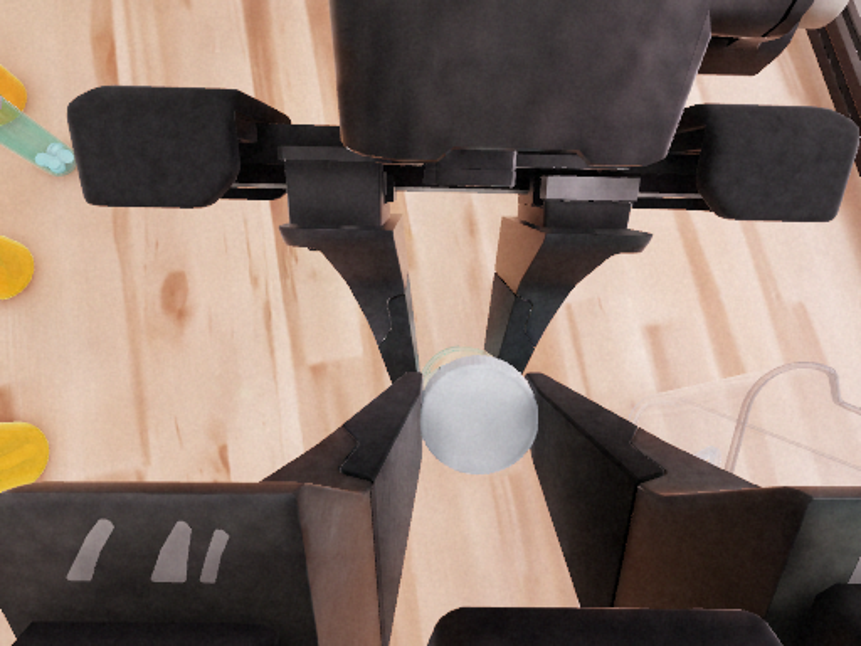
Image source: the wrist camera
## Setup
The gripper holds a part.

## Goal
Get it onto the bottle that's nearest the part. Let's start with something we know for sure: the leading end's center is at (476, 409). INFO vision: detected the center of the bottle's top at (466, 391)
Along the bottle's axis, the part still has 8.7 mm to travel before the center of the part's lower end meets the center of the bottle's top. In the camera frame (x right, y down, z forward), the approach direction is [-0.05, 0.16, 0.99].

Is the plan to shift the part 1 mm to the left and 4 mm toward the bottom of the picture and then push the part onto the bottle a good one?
Not yet. That move goes the wrong way. Tilt the part's tail end 4 deg to the right and 22 deg toward the top of the picture, pivoting on its leading end. Move the part 1 mm to the left and 4 mm toward the top of the picture. Then slide it straight on.
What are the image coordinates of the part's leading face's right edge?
(533, 410)
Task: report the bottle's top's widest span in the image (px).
92
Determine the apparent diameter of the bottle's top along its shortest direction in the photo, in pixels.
89
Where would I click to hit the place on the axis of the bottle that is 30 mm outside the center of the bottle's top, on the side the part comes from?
(487, 390)
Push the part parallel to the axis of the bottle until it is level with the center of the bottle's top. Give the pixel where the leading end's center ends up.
(471, 407)
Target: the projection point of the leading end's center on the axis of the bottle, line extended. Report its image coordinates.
(471, 391)
